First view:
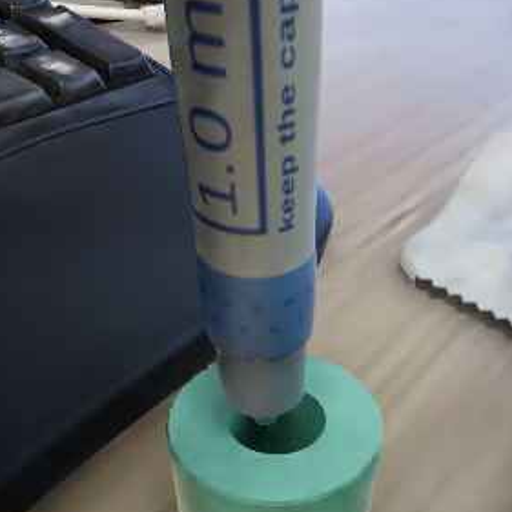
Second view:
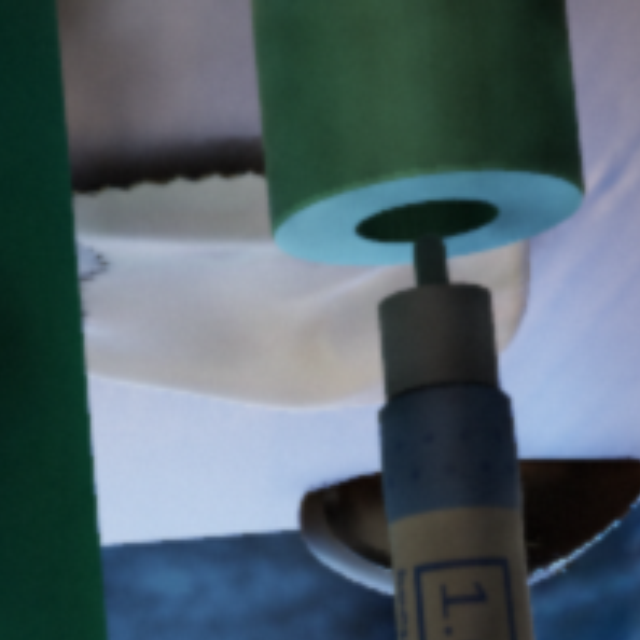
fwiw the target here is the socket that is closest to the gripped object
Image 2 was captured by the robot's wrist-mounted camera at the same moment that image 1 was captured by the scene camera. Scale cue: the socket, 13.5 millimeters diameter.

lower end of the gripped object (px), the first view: (265, 421)
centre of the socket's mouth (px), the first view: (276, 418)
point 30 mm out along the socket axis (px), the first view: (278, 213)
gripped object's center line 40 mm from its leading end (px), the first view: (250, 112)
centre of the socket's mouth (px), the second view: (426, 221)
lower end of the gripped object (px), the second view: (427, 233)
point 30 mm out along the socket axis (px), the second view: (457, 537)
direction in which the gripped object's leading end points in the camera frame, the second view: [-0.06, -0.99, 0.14]
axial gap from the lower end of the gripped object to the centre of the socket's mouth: 2.0 mm
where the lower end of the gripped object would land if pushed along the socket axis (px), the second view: (425, 212)
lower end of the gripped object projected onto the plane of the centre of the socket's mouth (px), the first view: (265, 432)
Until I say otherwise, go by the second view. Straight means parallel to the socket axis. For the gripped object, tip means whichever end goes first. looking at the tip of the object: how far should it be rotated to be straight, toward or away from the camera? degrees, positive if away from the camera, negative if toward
-4°
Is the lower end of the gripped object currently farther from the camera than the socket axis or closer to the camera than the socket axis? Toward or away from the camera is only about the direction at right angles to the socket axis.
closer
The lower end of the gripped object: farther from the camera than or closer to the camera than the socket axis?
closer
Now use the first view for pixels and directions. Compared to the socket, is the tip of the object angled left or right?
Right.
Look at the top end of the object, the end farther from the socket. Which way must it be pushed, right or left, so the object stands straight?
Right
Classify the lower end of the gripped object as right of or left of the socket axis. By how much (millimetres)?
left, 1.5 mm
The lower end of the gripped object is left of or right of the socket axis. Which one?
left
